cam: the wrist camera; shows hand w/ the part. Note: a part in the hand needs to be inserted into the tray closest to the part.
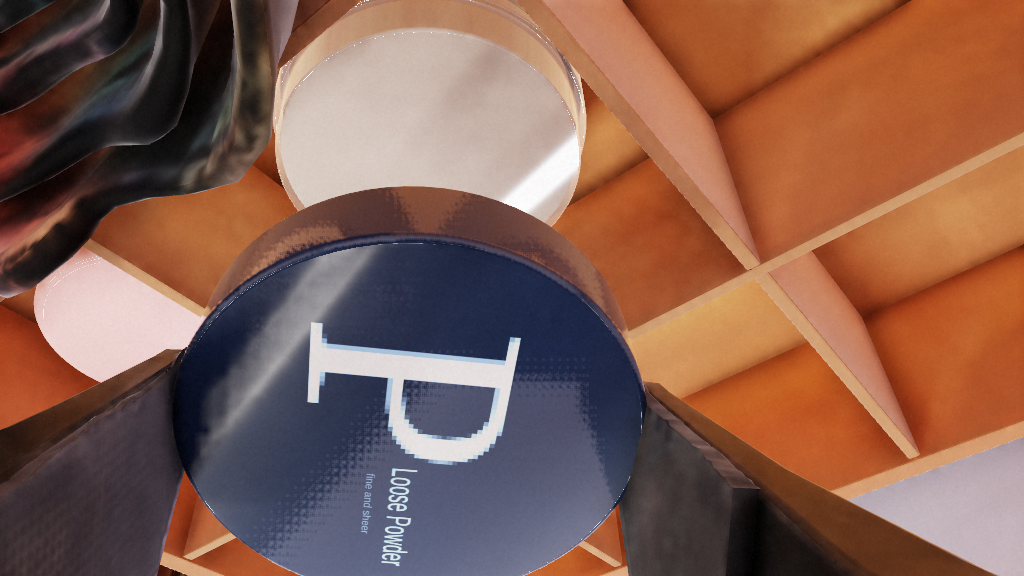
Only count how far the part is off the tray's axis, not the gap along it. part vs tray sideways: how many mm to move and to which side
0.7 mm, right

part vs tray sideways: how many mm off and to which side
0.7 mm, left

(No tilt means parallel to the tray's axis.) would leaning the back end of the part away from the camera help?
yes

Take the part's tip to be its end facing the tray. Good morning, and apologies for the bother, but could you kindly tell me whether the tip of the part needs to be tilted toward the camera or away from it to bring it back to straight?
Toward
